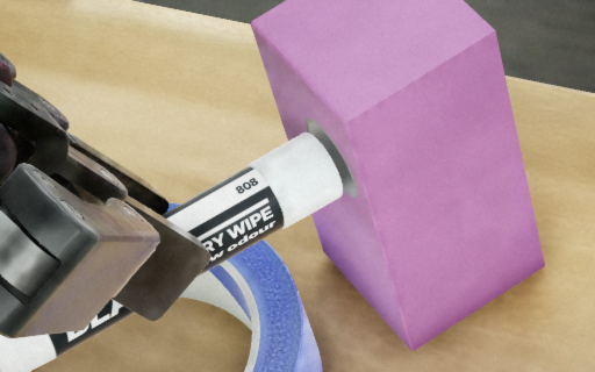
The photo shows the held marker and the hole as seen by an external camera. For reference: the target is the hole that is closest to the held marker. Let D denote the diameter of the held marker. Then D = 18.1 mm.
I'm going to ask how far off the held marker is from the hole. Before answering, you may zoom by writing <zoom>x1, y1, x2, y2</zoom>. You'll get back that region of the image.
<zoom>130, 80, 400, 350</zoom>
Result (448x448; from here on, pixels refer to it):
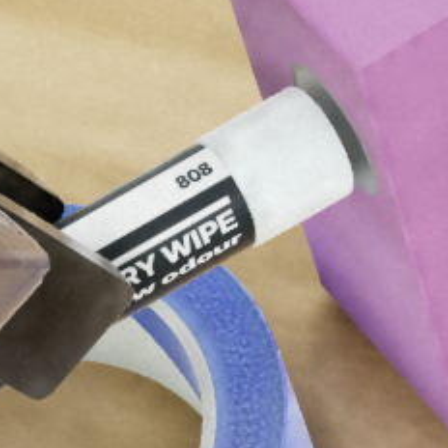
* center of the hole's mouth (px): [334, 129]
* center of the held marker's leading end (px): [320, 139]
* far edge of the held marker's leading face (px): [305, 148]
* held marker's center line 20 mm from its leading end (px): [206, 204]
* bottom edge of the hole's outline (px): [370, 186]
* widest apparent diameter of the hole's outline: 135 px
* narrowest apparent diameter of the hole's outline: 31 px
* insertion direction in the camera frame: [0.83, -0.52, 0.21]
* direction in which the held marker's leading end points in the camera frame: [0.83, -0.48, 0.28]
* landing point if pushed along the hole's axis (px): [335, 130]
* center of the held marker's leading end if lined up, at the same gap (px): [319, 138]
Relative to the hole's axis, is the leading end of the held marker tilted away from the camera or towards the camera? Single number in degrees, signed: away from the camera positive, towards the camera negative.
4
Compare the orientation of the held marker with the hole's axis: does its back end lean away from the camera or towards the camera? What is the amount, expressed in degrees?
4° towards
